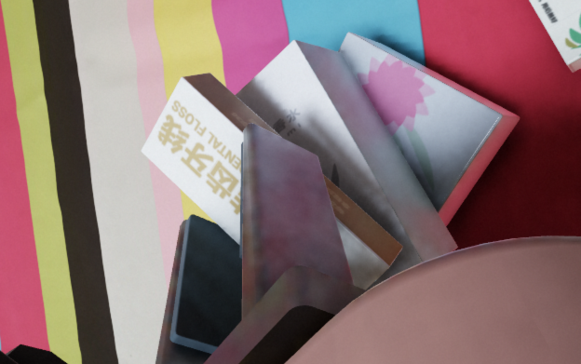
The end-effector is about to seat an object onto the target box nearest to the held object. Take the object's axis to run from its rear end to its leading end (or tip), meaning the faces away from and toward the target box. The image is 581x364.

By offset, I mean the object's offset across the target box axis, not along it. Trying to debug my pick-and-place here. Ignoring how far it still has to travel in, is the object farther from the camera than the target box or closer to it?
Farther
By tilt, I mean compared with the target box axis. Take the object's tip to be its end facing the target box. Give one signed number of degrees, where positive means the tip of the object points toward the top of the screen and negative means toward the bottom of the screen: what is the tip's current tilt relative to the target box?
13
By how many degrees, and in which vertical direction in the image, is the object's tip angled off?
13° up
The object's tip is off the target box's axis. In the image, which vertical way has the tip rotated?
Up
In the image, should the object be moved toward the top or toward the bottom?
Top
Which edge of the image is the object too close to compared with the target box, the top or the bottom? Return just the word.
bottom
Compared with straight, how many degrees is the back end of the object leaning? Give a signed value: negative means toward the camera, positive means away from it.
-6°
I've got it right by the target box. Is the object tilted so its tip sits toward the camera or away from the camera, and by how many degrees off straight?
Tip away from the camera, 6°
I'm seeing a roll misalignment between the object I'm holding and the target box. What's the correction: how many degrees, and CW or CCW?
14° CW
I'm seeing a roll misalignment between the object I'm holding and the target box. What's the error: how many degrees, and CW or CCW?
14° CCW
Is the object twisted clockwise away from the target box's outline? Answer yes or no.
No
